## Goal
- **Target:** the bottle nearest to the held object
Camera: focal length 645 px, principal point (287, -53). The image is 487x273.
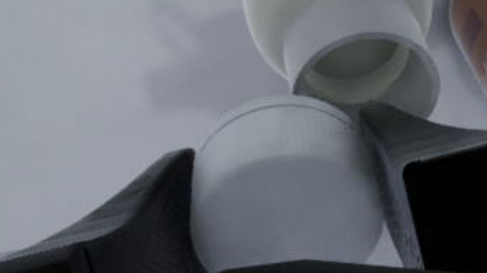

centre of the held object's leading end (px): (282, 170)
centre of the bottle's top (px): (366, 94)
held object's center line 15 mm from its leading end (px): (287, 221)
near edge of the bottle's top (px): (357, 32)
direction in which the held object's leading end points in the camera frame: [-0.07, -0.35, 0.93]
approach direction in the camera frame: [-0.09, -0.44, 0.89]
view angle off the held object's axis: 40 degrees
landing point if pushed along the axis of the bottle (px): (279, 147)

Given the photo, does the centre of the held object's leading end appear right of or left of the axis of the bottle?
left

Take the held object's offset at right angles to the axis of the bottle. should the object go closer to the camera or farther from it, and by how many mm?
closer to the camera, 10 mm

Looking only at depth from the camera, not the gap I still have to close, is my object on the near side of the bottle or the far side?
It's on the far side.

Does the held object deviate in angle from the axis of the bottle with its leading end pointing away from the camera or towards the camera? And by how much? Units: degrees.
away, 6 degrees

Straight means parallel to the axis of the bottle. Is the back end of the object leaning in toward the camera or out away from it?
toward
